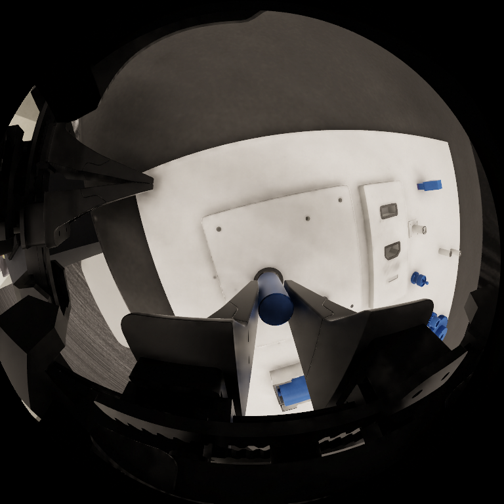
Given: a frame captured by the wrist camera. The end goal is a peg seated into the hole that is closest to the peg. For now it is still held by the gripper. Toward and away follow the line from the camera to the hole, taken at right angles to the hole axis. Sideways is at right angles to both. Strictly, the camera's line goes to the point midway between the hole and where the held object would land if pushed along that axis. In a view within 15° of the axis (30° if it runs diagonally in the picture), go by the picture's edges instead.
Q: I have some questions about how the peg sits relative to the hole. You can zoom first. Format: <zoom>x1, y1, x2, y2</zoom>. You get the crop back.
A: <zoom>220, 260, 320, 360</zoom>
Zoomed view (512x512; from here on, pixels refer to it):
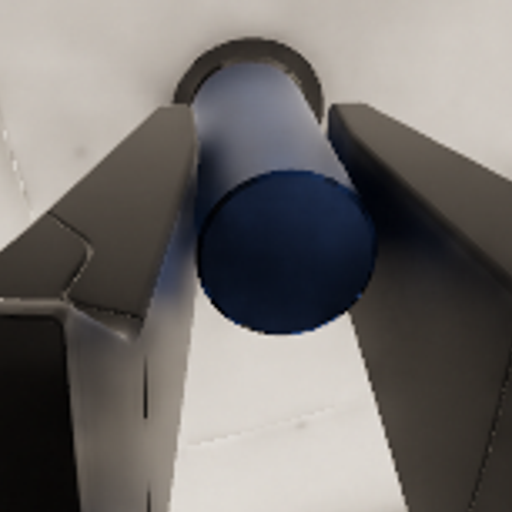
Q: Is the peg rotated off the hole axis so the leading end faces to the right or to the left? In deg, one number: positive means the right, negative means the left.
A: 2
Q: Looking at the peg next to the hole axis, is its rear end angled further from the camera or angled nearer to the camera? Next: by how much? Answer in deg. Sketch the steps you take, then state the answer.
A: Leading end at [248, 118]
50 mm back along its center line: [292, 262]
If it were straight, that would be at [338, 309]
The difference has a component of 59.8 px nearer to the camera
At about 9.17 px/mm, that's 59.8 / 9.17 = 6.5 mm
Its rear end leans asin(6.5 / 50) = 7° that way, so its leading end points further from the camera
Answer: 7° nearer
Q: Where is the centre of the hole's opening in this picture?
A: [248, 112]
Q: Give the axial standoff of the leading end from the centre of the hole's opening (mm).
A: 2.2
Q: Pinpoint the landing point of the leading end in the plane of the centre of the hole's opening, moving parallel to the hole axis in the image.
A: [245, 112]
